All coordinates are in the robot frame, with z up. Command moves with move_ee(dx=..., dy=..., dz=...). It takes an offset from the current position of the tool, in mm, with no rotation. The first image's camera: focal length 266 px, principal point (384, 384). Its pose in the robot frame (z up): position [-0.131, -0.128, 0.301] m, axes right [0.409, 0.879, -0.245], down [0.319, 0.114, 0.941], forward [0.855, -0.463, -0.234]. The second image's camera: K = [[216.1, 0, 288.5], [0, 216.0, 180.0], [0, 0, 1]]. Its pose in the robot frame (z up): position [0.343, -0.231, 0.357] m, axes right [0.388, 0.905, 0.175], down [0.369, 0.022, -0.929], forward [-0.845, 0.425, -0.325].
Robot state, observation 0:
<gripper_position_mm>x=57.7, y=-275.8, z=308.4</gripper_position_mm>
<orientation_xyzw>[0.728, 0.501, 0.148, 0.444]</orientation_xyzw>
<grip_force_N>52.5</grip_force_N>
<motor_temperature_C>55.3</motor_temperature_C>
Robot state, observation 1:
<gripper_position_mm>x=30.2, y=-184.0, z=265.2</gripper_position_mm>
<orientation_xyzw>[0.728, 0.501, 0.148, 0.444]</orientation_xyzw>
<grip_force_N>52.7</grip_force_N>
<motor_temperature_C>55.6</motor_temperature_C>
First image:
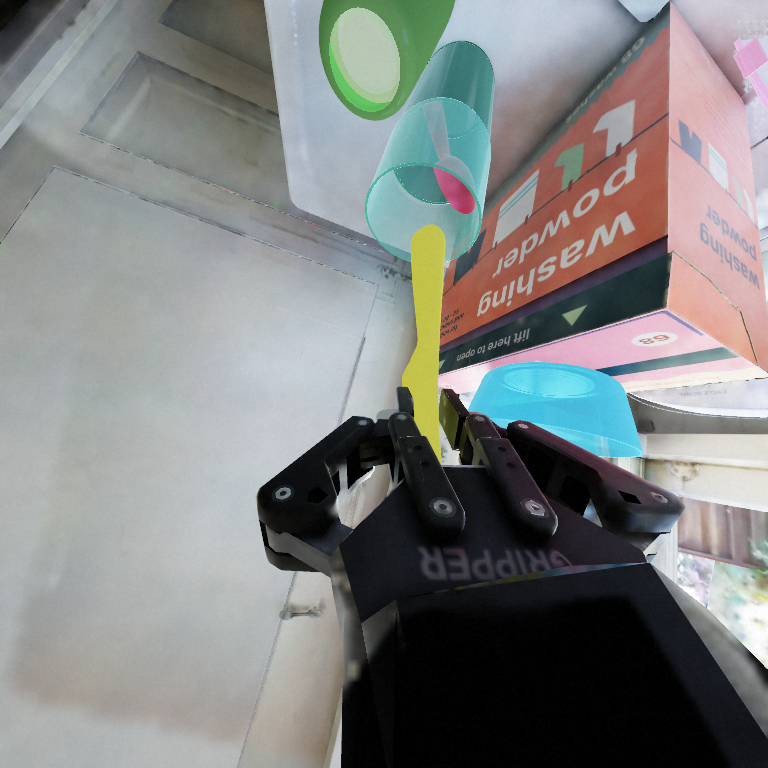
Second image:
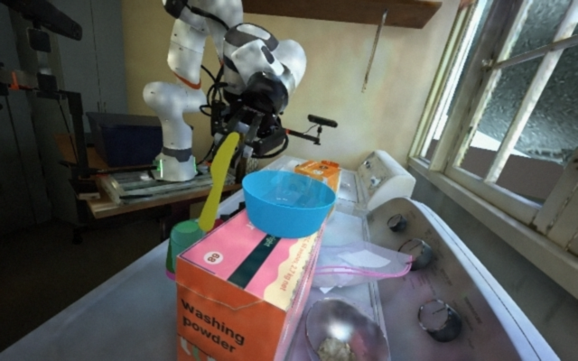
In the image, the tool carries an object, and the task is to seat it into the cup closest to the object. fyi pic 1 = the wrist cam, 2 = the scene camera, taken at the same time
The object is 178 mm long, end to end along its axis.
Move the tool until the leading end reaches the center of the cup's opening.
move_ee(dx=-1.1, dy=-7.6, dz=-2.0)
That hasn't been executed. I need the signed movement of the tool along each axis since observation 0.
x=-27.5, y=91.8, z=-43.2
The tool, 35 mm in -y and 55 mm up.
move_ee(dx=0.0, dy=-35.0, dz=55.0)
